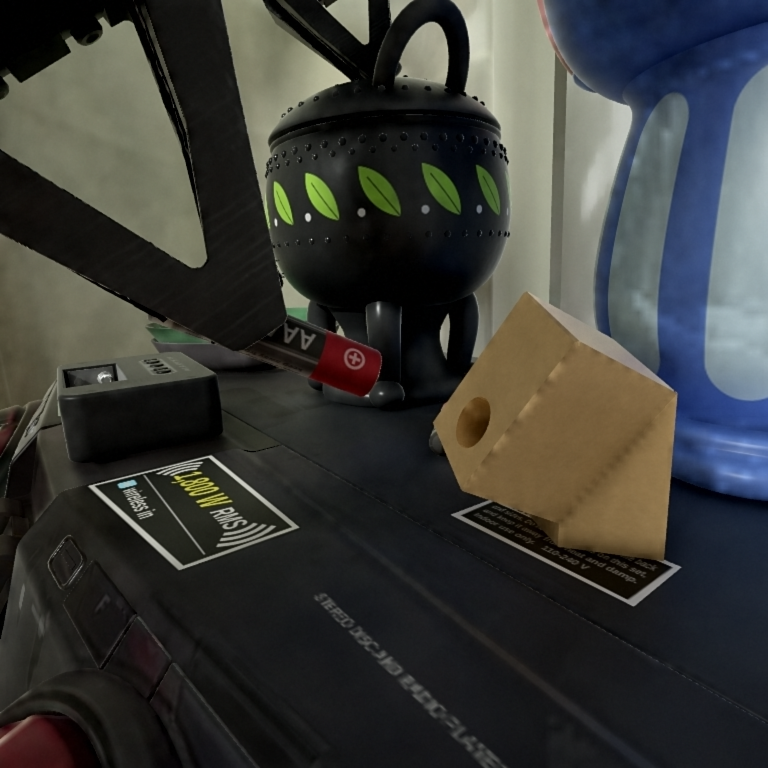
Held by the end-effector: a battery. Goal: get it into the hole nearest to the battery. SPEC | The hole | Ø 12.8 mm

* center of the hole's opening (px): [472, 422]
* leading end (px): [375, 376]
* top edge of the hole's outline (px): [482, 396]
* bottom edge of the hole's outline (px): [462, 447]
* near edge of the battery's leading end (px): [384, 379]
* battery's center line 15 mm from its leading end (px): [309, 351]
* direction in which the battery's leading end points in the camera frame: [0.87, 0.33, 0.37]
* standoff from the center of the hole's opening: 28.4 mm
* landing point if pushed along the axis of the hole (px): [482, 420]
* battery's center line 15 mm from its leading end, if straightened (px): [310, 349]
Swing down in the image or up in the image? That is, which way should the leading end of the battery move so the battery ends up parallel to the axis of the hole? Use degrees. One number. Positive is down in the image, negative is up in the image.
1
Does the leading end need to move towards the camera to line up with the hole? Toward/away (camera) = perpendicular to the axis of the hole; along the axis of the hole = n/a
no
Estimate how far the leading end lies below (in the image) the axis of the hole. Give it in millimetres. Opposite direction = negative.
-1.3
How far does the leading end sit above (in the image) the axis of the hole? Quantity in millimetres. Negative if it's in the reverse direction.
1.3
